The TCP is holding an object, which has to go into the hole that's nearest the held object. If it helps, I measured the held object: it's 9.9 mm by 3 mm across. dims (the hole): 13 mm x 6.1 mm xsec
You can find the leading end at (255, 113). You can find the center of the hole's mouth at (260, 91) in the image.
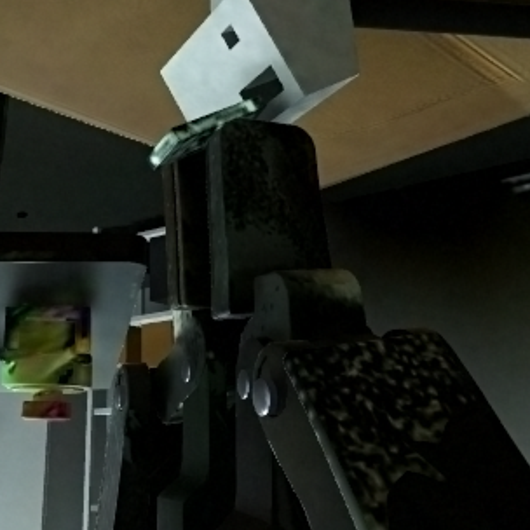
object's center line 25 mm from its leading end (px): (158, 152)
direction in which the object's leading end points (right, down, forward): [0.78, -0.33, 0.53]
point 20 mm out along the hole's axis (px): (192, 116)
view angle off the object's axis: 54 deg
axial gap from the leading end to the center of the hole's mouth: 0.4 cm
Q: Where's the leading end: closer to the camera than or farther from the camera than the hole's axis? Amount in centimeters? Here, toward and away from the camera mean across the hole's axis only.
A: 0.0 cm
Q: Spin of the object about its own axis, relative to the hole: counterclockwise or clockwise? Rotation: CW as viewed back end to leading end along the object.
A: counterclockwise
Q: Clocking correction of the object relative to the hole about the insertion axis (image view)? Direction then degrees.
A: CW 11 deg
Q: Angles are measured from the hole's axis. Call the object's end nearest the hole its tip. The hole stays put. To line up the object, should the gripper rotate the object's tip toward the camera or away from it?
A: Rotate the tip 6° away from the camera.
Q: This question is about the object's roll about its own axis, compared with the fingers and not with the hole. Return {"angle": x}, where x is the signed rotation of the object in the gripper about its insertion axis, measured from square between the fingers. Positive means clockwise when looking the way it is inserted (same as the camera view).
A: {"angle": -11}
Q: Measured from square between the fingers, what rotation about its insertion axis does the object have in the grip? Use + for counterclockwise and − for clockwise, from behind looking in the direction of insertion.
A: 11°
